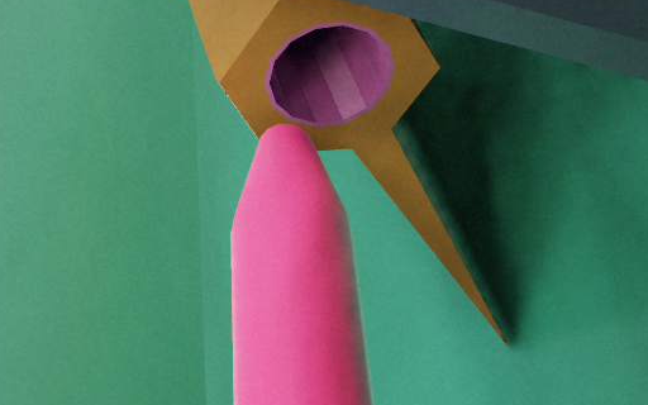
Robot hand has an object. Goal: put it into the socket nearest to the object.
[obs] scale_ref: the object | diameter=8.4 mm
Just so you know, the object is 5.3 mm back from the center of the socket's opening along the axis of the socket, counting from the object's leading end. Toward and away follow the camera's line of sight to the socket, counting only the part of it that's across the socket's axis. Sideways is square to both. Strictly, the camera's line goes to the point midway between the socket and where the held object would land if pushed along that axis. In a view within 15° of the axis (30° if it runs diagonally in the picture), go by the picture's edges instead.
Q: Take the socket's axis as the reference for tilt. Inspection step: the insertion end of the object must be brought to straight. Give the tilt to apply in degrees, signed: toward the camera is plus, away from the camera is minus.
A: 9°
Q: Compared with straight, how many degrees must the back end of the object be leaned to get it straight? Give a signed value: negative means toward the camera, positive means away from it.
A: +9°
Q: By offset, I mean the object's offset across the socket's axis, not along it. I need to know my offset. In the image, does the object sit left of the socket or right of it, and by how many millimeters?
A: Left of it, 5 mm
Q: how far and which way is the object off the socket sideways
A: 5 mm left
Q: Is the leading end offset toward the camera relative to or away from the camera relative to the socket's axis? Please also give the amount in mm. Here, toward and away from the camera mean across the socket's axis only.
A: away, 1 mm
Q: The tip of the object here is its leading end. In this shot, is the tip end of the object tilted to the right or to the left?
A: It's tilted to the right.
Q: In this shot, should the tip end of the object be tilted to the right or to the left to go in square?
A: It should be tilted to the left.
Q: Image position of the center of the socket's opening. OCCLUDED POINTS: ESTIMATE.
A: (329, 75)
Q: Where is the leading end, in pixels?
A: (285, 145)
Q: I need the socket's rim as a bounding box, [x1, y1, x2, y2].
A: [270, 26, 388, 122]
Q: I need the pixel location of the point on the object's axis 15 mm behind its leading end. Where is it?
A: (293, 263)
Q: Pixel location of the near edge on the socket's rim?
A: (311, 30)
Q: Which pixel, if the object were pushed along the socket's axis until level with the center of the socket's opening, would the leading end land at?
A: (269, 104)
